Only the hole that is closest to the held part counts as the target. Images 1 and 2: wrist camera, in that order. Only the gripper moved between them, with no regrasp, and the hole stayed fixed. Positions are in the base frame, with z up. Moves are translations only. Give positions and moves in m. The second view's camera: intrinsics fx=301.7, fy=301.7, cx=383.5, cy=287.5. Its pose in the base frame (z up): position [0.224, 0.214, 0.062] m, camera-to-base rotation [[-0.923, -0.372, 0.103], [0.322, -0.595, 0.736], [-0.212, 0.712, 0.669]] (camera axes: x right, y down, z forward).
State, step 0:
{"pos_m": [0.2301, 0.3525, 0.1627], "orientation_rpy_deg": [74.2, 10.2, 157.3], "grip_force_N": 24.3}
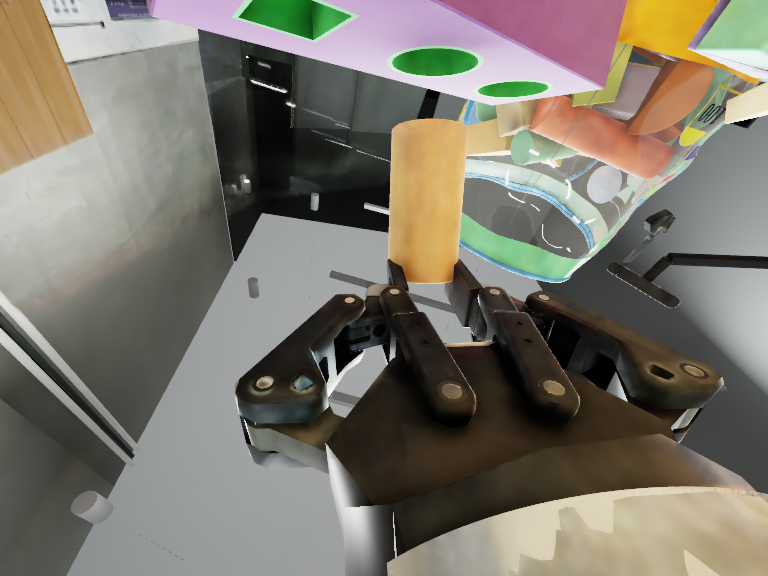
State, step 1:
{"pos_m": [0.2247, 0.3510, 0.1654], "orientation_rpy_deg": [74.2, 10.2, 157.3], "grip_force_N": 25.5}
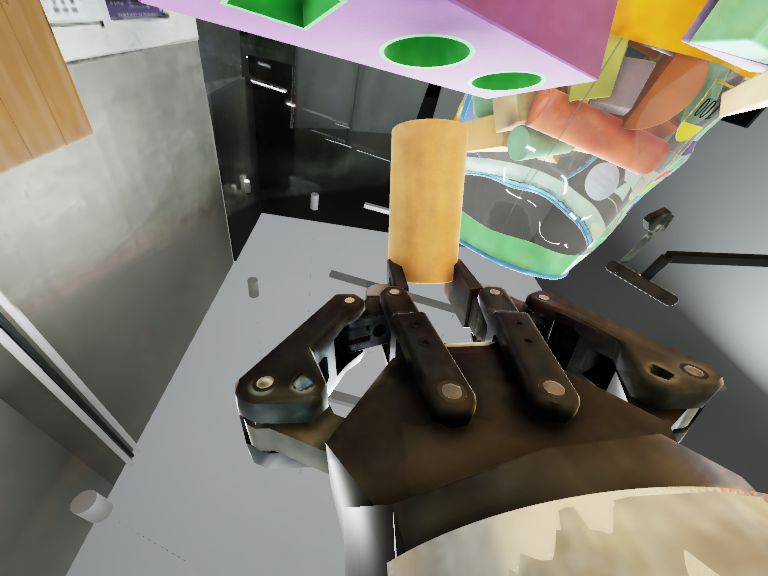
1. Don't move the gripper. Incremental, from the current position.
[0.0000, 0.0000, 0.0000]
